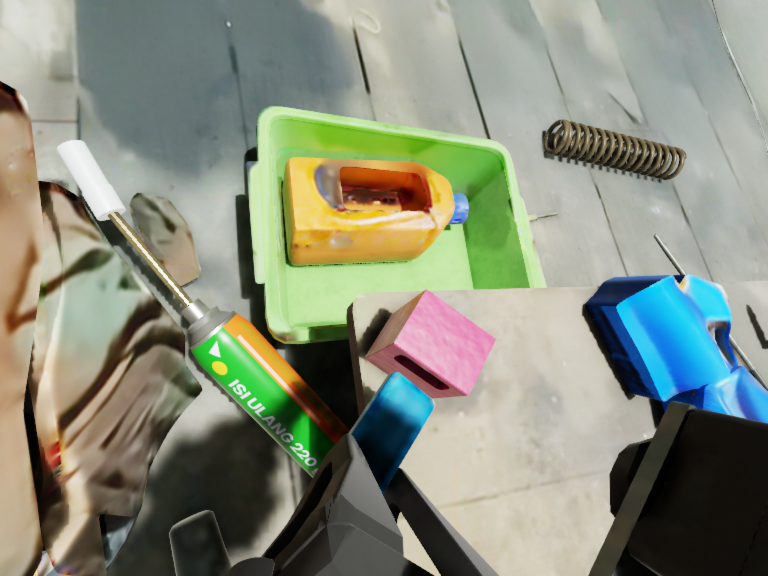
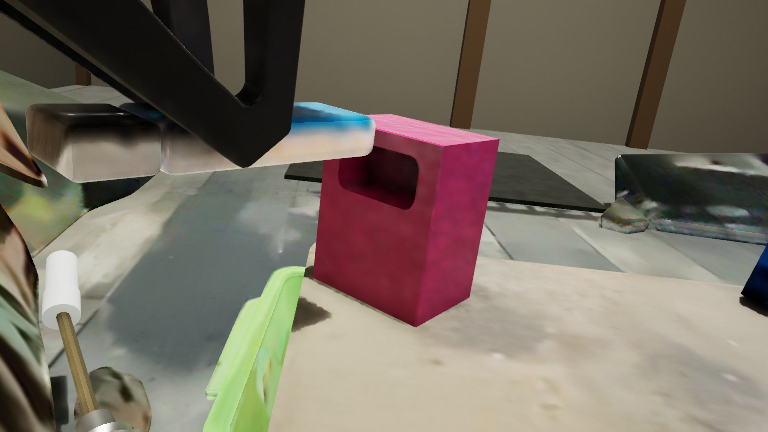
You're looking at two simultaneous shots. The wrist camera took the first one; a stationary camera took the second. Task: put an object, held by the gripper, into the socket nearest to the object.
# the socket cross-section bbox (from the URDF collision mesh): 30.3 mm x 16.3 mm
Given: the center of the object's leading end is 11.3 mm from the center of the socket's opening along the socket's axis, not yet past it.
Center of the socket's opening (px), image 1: [421, 372]
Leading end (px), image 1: [413, 386]
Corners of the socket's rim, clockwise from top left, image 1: [391, 357], [402, 353], [452, 388], [438, 390]
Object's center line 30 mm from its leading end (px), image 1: [377, 443]
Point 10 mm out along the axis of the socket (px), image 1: [411, 390]
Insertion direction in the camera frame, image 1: [0.50, -0.77, 0.40]
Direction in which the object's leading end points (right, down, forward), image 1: [0.56, -0.73, 0.40]
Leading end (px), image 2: [346, 128]
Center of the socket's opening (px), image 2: [376, 173]
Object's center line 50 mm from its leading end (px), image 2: [182, 135]
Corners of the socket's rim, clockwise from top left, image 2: [342, 136], [420, 158], [412, 212], [336, 186]
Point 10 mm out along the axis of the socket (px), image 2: [354, 177]
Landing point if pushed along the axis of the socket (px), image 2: [371, 126]
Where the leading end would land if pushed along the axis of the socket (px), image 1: [425, 365]
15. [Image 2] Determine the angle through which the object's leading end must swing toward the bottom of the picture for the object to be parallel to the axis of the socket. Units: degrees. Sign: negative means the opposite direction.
-0.8
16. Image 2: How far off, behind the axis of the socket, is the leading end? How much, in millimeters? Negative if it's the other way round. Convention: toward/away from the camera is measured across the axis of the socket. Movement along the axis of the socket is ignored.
-0.4
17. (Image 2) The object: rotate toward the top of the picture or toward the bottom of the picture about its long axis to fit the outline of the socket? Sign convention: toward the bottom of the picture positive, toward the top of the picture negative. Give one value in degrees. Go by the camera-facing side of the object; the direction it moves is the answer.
-0.6
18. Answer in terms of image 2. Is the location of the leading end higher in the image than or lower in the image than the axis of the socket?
Higher
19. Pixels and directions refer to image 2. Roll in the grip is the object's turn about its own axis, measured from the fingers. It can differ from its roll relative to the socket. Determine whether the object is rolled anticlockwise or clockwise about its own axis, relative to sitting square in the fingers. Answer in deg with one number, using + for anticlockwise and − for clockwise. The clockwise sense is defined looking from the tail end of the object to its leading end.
7.6
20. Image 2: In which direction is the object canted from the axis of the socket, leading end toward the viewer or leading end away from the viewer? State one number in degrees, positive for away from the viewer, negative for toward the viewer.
-3.5
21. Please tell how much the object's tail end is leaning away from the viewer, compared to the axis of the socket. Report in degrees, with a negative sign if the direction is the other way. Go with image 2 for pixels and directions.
3.5
